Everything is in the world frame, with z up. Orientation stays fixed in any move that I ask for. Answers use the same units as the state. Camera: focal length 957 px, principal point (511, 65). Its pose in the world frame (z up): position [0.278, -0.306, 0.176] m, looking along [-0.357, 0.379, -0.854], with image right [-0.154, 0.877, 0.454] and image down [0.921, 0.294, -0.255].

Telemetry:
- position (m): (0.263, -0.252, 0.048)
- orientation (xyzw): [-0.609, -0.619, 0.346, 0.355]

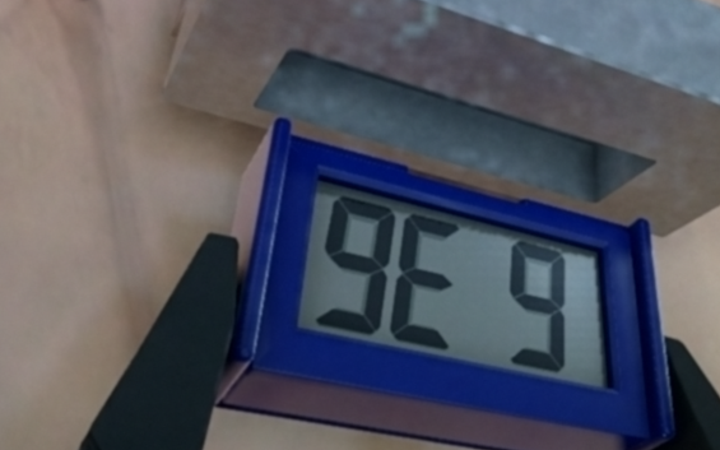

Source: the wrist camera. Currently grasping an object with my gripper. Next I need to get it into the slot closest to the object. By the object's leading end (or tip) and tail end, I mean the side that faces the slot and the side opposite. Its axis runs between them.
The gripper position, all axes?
(0.263, -0.252, 0.048)
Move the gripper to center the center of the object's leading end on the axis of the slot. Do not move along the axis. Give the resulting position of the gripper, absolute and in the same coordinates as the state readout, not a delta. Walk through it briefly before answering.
Now at (0.263, -0.252, 0.048)
Move by (0.000, 0.001, -0.001)
x: 0.263 + 0.000 = 0.263
y: -0.252 + 0.001 = -0.251
z: 0.048 - 0.001 = 0.047
Answer: (0.263, -0.251, 0.047)
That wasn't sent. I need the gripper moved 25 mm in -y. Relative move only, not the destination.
(0.000, -0.025, 0.000)
